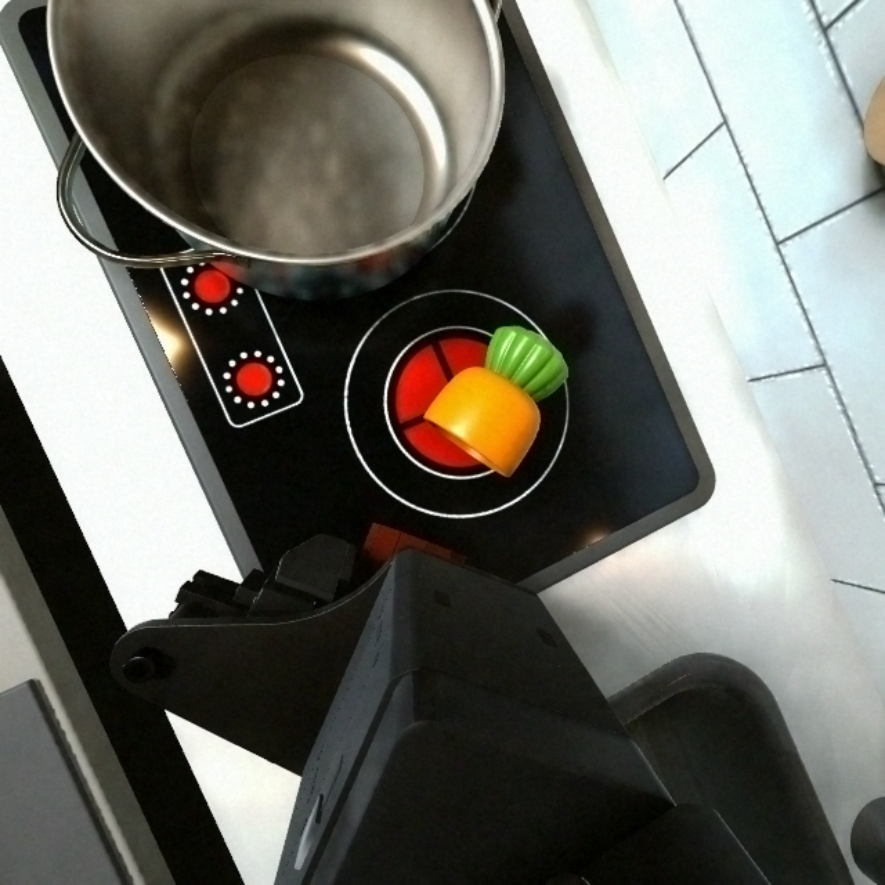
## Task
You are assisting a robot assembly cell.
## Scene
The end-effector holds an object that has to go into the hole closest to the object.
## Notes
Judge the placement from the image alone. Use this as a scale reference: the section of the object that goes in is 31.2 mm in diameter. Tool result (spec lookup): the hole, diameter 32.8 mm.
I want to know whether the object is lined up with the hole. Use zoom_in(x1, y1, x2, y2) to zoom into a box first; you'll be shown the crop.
zoom_in(330, 380, 590, 640)
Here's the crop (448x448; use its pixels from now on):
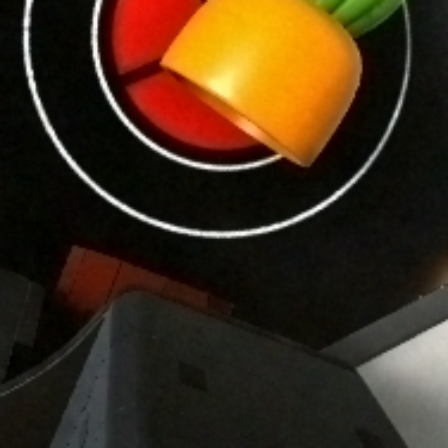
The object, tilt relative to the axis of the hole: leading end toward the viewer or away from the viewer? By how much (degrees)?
10.8° away
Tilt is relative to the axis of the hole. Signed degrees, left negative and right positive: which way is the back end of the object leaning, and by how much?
+14.7°
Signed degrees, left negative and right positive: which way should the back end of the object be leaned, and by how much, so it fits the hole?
-14.7°
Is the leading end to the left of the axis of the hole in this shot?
no
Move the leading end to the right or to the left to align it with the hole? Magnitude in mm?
5.3 mm left
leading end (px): [154, 274]
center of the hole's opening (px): [233, 116]
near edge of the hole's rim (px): [235, 110]
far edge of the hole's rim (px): [231, 120]
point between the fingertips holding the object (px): [117, 373]
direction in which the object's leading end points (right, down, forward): [0.35, -0.91, 0.24]
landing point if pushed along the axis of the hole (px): [257, 127]
